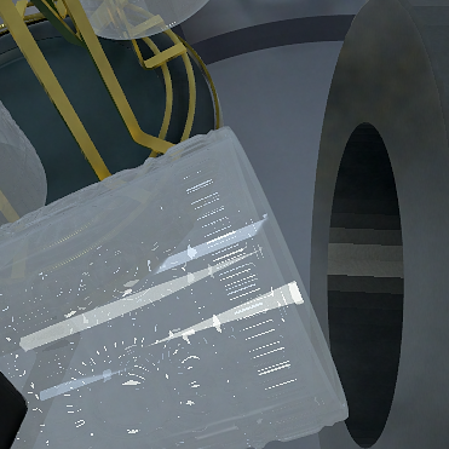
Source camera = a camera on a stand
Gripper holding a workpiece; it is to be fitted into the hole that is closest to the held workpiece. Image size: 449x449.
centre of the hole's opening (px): (357, 280)
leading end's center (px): (285, 265)
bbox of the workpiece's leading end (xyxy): [228, 125, 350, 417]
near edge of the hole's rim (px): (403, 283)
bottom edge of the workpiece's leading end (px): (347, 414)
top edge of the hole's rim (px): (358, 124)
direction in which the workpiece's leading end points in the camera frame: [0.92, -0.37, -0.08]
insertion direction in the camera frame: [1.00, 0.04, -0.06]
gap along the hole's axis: 19.5 mm
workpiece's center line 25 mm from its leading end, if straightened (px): (188, 261)
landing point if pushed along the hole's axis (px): (363, 269)

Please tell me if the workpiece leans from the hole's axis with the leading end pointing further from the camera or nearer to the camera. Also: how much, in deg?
5° nearer

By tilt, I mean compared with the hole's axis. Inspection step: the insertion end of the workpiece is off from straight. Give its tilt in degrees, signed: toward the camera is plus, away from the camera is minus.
5°

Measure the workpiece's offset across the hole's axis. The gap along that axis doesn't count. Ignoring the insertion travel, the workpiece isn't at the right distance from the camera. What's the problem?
It's too close to the camera.

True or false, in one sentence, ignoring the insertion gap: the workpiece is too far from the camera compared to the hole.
False, it is not too far from the camera.
